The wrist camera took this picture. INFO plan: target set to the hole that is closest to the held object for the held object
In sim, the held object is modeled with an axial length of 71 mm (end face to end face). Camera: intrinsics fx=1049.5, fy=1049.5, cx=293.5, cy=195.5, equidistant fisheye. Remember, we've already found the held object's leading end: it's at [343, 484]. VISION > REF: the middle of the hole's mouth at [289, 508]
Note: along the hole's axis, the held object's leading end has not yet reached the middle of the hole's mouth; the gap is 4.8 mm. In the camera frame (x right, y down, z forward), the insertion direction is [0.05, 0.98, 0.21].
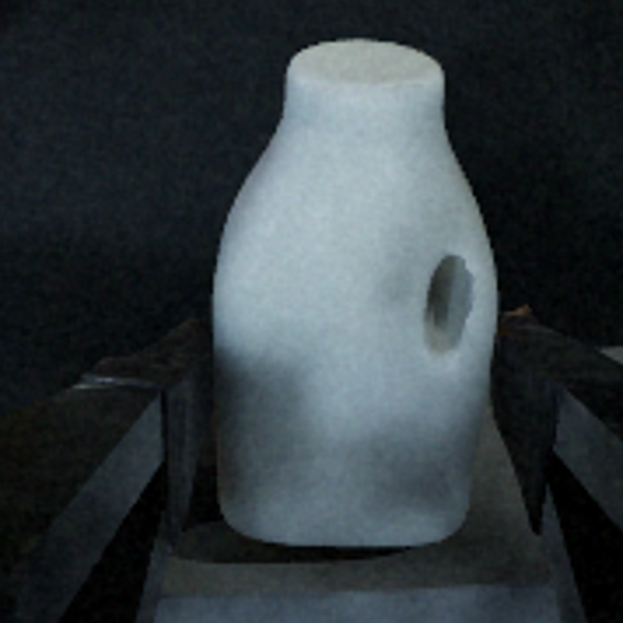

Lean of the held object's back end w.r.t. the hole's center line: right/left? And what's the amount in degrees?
right, 3 degrees
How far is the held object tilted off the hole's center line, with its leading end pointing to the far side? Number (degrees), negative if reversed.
15
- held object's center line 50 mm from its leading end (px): [358, 210]
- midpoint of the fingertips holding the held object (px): [350, 335]
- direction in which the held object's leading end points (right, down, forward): [-0.02, 0.89, 0.46]
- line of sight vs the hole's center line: 61 degrees
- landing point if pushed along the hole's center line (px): [343, 510]
